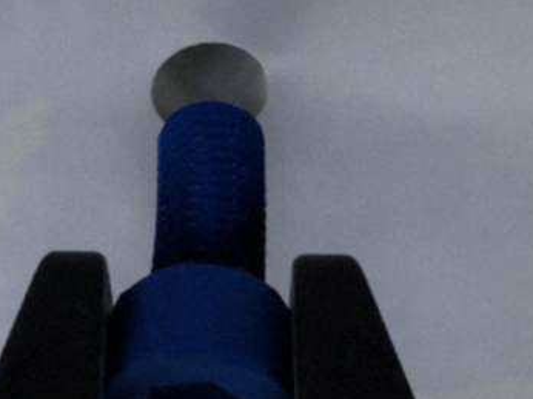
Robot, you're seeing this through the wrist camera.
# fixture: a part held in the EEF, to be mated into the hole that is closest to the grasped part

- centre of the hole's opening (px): (210, 91)
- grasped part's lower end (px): (211, 138)
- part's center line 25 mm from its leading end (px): (200, 386)
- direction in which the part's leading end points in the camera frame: [0.12, -0.56, 0.82]
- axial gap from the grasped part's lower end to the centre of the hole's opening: 6.8 mm
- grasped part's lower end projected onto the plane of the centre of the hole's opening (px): (205, 84)
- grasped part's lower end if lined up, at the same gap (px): (216, 145)
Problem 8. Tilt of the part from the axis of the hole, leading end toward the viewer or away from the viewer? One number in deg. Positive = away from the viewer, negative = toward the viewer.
-1
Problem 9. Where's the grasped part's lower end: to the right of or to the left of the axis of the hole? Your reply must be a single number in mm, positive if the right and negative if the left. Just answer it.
-0.3
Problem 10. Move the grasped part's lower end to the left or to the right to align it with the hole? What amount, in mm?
right, 0.3 mm
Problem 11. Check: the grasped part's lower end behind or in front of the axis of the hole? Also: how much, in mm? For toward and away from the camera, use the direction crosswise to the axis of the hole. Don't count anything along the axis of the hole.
in front, 0.7 mm
